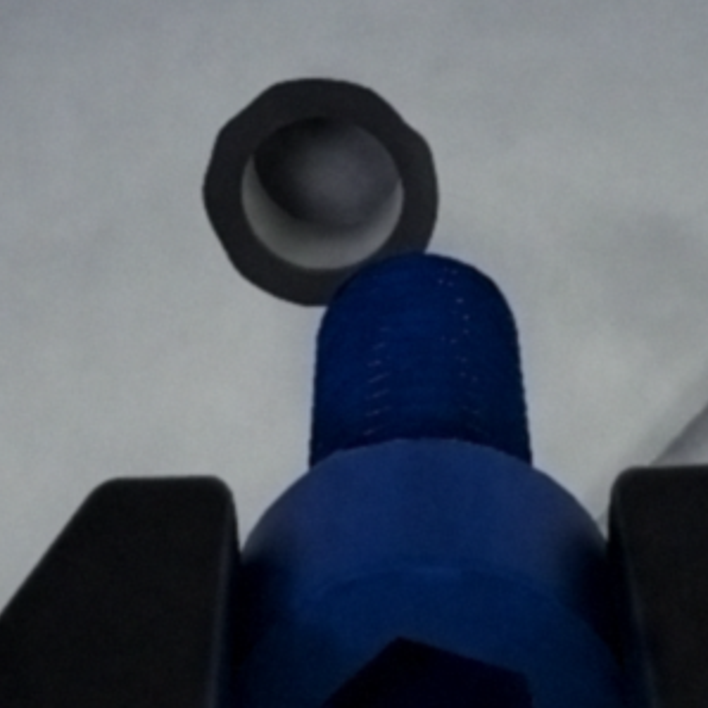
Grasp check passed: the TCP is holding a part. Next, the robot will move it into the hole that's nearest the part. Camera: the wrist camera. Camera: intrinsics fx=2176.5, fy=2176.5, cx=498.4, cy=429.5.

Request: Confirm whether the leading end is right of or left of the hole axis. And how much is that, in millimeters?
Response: 5.2 mm right
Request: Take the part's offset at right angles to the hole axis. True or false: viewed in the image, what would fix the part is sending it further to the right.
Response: False
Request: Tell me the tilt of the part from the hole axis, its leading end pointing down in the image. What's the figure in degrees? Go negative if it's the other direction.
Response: -7
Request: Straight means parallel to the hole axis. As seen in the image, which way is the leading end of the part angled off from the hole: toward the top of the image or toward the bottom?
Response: top
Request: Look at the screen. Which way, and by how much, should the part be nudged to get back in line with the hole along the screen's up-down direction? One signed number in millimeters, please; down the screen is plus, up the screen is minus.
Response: +1.8 mm
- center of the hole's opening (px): (322, 196)
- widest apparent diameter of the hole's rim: 164 px
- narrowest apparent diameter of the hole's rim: 155 px
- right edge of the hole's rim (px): (403, 195)
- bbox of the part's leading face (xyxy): [317, 245, 516, 424]
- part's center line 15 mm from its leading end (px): (422, 521)
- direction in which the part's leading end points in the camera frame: [-0.05, -0.48, 0.88]
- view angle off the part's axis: 26°
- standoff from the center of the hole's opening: 29.5 mm
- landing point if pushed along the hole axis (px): (416, 163)
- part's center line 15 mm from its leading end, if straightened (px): (417, 473)
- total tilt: 7°
